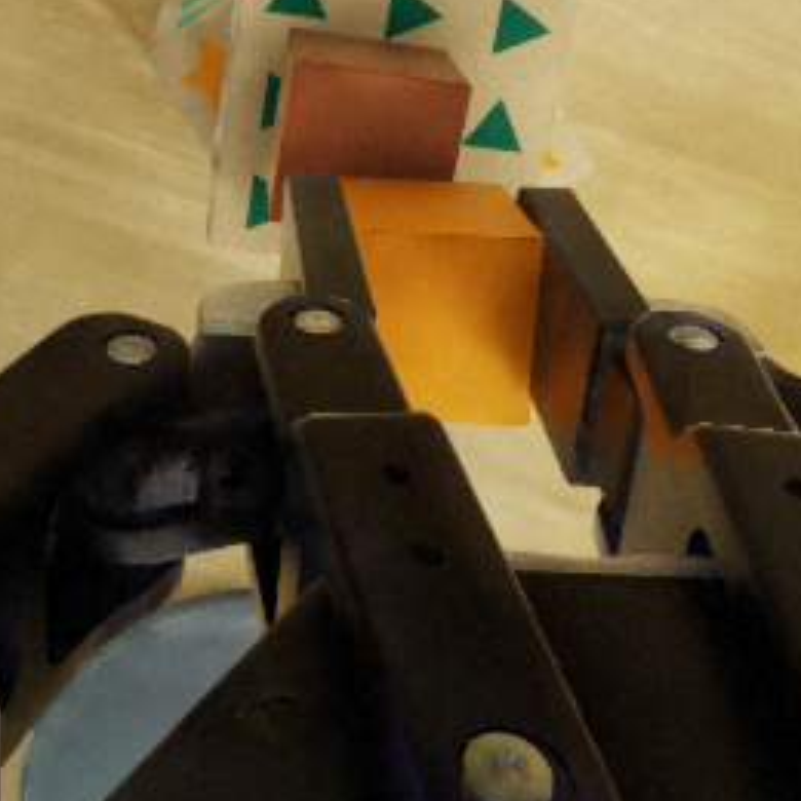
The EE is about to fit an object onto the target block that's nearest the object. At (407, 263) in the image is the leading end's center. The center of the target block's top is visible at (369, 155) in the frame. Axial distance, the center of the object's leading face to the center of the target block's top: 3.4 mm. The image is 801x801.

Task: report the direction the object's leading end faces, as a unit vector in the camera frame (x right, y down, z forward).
[-0.02, -0.22, 0.97]
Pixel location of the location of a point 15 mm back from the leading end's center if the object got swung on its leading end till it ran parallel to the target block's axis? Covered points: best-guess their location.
(420, 305)
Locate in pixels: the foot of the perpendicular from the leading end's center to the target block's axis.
(371, 162)
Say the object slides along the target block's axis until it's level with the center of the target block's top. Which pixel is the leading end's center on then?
(404, 255)
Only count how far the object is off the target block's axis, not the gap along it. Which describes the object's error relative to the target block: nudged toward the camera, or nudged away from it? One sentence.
It's nudged away from the camera.
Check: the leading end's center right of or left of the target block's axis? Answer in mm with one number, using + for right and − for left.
0.5
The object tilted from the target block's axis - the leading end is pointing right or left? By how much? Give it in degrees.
2.9° left
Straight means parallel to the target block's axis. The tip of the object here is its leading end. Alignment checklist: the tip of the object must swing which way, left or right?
right
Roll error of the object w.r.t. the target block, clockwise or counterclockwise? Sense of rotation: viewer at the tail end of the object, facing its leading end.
counterclockwise
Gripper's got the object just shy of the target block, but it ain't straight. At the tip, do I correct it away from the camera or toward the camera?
Toward
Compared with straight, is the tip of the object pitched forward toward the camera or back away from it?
The tip is pitched back away from the camera.
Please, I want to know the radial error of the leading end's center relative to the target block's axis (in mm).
16.3
